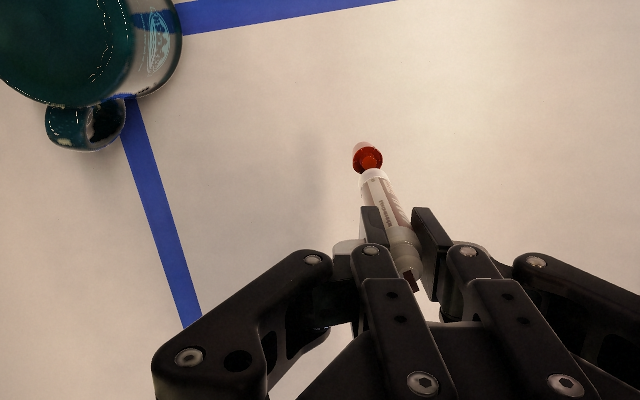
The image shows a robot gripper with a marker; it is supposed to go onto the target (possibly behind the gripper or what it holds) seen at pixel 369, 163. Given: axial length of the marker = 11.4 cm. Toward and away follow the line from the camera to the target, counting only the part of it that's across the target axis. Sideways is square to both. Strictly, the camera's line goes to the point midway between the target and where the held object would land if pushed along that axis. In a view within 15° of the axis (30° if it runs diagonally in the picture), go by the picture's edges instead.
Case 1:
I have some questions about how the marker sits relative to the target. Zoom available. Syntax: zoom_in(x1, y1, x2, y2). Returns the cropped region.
zoom_in(320, 120, 420, 220)
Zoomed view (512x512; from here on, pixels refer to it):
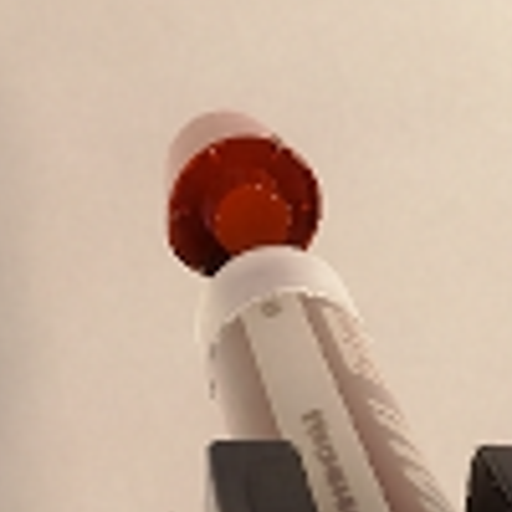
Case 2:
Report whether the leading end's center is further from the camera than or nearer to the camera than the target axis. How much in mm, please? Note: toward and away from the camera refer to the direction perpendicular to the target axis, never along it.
9 mm further
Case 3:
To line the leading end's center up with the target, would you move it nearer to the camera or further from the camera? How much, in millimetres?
9 mm nearer
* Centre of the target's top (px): [251, 223]
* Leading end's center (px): [273, 320]
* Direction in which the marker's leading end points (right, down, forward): [0.00, -0.35, 0.94]
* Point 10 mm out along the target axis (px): [263, 246]
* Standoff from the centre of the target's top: 8 mm
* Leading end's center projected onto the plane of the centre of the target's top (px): [263, 298]
